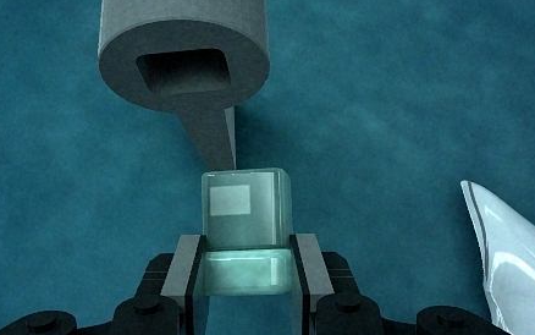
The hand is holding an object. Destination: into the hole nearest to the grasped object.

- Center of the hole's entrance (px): (185, 72)
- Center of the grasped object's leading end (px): (247, 174)
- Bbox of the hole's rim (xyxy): [131, 46, 233, 95]
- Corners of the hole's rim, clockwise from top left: (131, 55), (222, 46), (233, 88), (152, 95)
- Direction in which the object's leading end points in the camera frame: [-0.04, -0.98, 0.19]
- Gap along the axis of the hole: 32.0 mm
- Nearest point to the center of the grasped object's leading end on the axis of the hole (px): (184, 172)
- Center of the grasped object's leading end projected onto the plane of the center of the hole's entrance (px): (242, 76)
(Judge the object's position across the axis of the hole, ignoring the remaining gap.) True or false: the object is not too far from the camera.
False
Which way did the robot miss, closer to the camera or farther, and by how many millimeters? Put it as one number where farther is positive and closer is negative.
+2.0 mm
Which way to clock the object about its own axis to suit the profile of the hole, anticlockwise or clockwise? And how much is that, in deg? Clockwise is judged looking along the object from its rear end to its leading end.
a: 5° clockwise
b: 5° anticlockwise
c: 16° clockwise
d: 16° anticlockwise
a
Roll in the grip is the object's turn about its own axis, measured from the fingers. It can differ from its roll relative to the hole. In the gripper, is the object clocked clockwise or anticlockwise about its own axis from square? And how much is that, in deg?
Anticlockwise, 11°
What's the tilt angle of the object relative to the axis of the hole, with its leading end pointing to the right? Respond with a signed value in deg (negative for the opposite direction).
0
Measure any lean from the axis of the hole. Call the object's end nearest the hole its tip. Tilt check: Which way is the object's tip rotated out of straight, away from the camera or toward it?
The tip is rotated 14° toward the camera.
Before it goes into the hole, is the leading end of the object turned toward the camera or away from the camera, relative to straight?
toward
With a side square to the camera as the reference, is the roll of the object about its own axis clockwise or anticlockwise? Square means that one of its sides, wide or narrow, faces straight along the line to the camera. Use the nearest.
Anticlockwise
